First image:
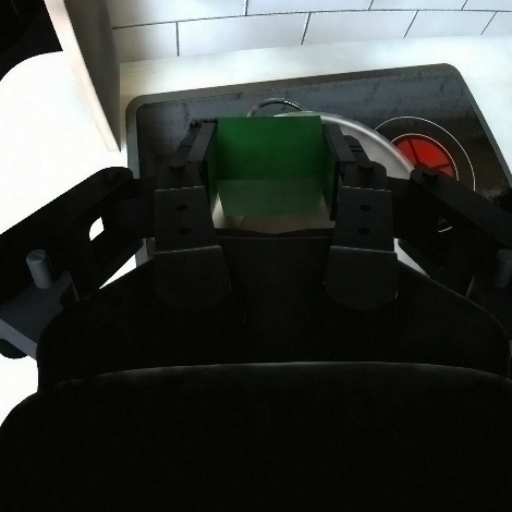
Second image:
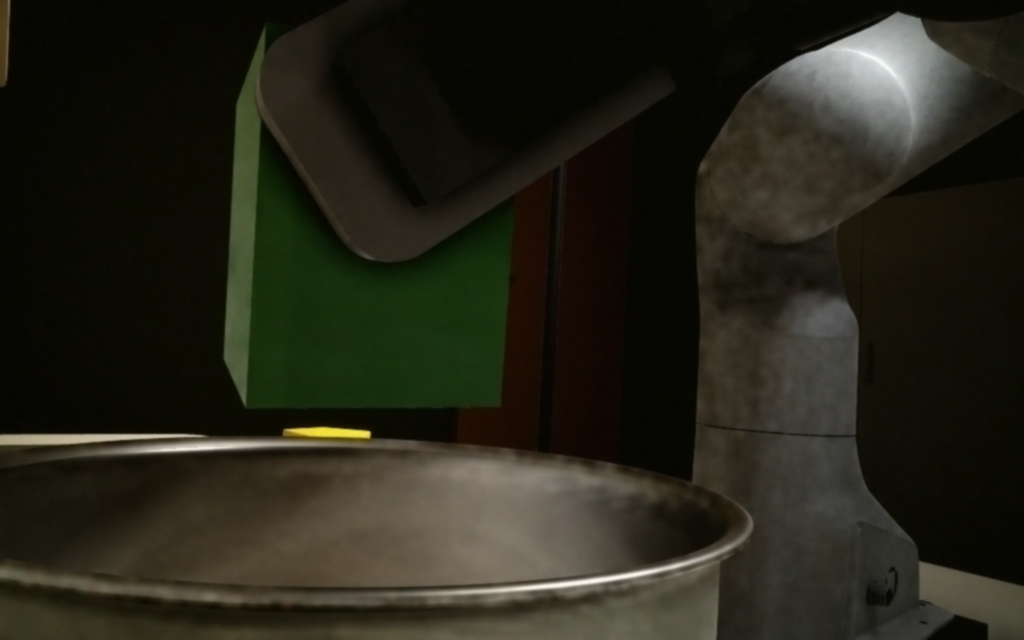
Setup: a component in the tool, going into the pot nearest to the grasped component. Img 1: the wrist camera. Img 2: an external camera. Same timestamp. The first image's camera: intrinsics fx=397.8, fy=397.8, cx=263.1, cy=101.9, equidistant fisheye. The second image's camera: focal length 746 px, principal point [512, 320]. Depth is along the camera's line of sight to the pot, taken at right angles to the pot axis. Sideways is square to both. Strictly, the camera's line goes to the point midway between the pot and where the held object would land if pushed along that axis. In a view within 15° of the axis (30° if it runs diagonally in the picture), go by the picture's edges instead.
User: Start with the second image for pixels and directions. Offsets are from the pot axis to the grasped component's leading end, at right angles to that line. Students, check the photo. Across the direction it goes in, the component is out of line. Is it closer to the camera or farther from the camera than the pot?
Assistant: Closer
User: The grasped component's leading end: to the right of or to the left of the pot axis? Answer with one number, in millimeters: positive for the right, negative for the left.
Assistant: -3.0
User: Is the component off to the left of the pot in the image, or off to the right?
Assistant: It's off to the left.
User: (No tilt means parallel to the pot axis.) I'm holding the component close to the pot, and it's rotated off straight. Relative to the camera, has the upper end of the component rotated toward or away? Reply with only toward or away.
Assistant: toward
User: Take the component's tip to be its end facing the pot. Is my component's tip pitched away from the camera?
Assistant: Yes.
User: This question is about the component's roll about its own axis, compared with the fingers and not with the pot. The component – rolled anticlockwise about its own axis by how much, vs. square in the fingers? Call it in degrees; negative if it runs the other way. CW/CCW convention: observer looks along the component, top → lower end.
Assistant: 2
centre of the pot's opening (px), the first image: [322, 218]
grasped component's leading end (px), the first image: [269, 187]
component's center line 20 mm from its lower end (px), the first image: [270, 166]
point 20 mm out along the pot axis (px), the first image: [333, 204]
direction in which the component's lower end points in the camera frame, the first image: [0.00, 0.60, 0.80]
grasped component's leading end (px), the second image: [343, 379]
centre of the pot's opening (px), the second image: [358, 477]
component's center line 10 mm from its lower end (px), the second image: [348, 299]
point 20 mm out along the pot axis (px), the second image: [367, 353]
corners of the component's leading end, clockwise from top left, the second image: [223, 358], [402, 362], [500, 407], [245, 408]
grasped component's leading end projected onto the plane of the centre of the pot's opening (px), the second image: [334, 512]
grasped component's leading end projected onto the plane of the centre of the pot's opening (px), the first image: [264, 200]
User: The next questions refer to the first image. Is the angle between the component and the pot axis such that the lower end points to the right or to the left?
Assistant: right
